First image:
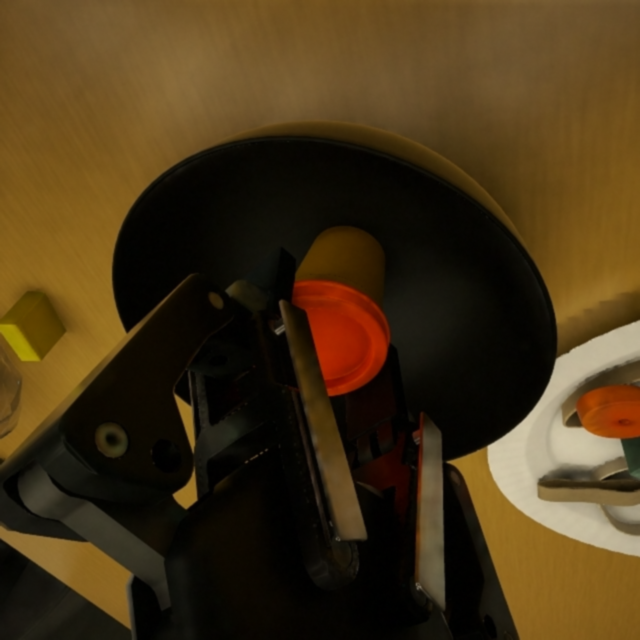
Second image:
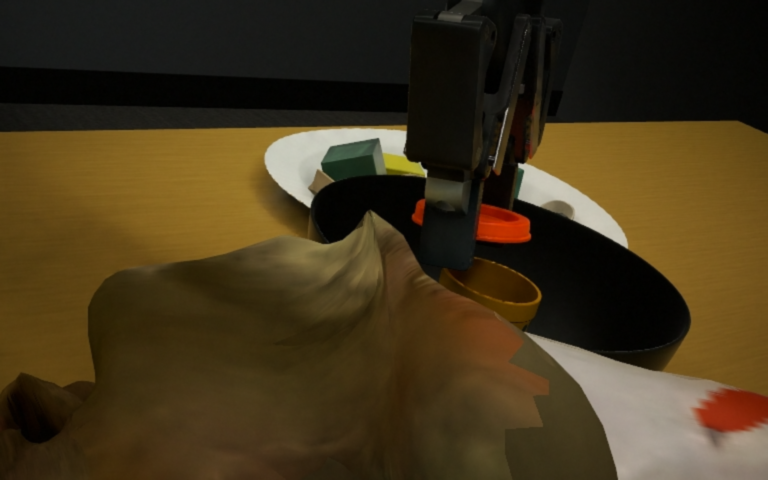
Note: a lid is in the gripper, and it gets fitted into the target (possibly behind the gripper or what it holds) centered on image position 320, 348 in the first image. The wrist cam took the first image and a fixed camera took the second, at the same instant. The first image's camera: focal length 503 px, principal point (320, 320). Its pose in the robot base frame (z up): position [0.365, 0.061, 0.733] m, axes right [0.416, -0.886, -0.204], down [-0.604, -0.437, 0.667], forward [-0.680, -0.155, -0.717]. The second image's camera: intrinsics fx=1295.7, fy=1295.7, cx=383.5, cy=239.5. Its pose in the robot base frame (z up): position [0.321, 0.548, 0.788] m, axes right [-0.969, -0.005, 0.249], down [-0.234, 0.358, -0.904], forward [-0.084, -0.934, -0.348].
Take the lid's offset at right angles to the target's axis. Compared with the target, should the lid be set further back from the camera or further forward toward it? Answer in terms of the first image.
Further back
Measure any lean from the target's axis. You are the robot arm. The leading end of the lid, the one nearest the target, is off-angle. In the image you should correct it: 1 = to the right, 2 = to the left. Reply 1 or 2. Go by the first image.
1
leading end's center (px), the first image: (316, 336)
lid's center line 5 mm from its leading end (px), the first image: (316, 346)
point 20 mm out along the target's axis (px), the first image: (309, 386)
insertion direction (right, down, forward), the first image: [0.20, -0.67, 0.72]
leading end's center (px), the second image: (471, 229)
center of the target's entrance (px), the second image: (500, 257)
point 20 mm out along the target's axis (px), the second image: (513, 215)
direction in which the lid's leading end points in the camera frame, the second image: [-0.17, 0.97, 0.18]
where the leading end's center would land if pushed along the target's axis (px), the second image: (463, 254)
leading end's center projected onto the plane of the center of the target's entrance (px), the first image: (323, 314)
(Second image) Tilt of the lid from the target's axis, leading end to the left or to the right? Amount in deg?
right, 6°
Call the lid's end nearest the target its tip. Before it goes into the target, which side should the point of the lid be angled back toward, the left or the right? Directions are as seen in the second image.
It should be angled back toward the left.
